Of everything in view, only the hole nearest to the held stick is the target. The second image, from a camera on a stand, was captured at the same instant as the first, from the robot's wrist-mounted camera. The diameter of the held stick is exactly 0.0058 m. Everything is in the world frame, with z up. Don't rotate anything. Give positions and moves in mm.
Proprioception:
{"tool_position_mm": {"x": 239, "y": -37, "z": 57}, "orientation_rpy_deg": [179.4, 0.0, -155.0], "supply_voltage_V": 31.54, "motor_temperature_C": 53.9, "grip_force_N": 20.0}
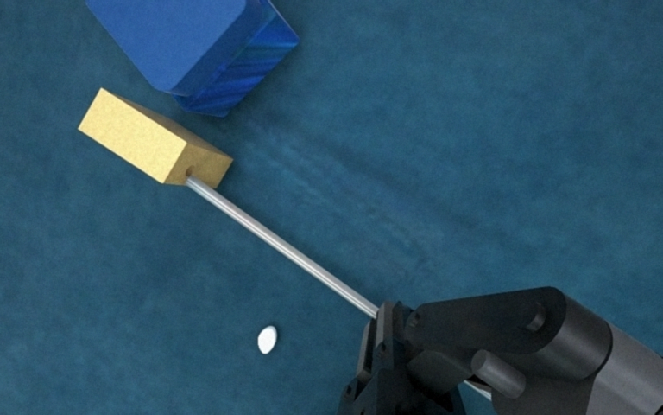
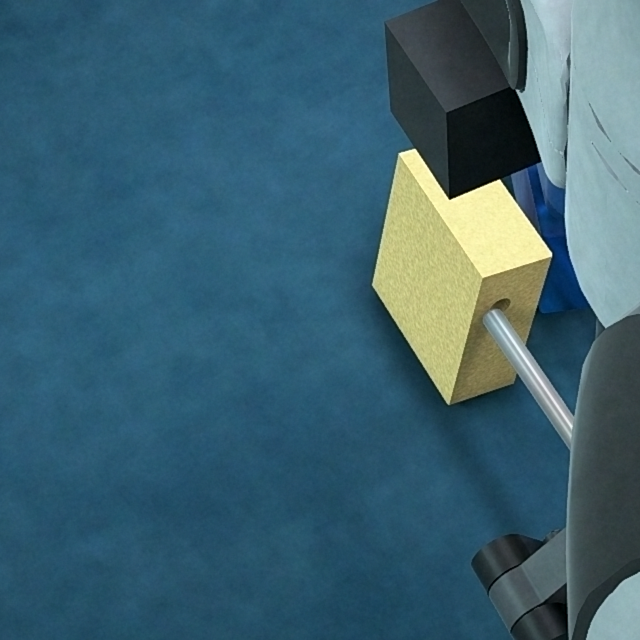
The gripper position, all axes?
{"x": 239, "y": -37, "z": 57}
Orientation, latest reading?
[179.4, 0.0, -155.0]
